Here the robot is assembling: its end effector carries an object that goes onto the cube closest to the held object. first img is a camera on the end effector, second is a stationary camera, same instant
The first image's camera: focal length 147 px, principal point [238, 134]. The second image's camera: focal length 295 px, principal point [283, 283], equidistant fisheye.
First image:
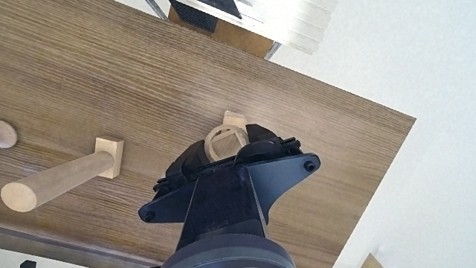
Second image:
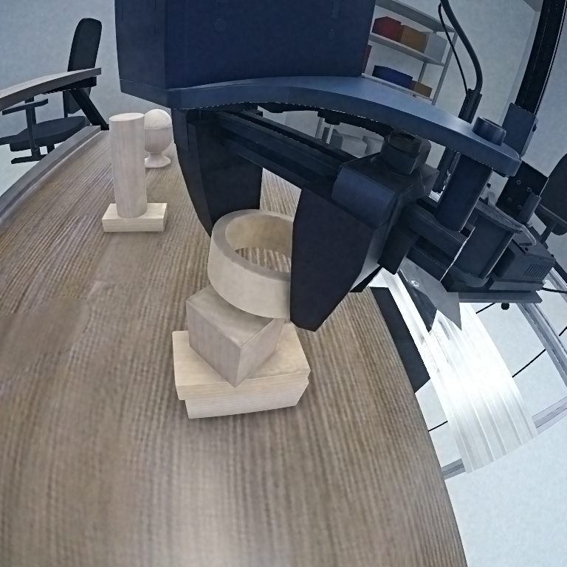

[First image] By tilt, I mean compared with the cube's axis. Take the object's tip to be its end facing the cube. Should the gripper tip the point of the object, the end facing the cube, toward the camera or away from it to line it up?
Toward the camera
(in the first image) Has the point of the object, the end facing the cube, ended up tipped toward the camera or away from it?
Away from it
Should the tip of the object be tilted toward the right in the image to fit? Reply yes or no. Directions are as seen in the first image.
no
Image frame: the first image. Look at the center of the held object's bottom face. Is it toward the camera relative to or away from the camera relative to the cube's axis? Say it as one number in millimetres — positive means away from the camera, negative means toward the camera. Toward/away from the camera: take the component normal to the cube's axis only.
-9
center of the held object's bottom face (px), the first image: [228, 144]
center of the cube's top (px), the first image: [228, 149]
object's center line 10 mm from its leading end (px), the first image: [228, 146]
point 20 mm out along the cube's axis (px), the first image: [228, 155]
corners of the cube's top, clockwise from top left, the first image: [210, 143], [235, 131], [246, 155], [222, 166]
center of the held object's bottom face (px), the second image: [265, 274]
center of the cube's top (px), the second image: [238, 302]
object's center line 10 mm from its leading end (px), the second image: [271, 251]
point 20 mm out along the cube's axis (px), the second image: [243, 260]
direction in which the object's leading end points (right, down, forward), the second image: [-0.26, 0.75, 0.61]
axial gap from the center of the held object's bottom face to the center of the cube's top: 12 mm
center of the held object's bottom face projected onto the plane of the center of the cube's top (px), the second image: [260, 298]
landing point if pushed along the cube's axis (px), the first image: [229, 141]
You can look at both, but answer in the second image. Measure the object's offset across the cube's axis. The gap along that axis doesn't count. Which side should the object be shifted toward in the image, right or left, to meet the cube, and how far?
Left, 8 mm
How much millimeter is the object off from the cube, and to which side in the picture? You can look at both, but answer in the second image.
8 mm to the right
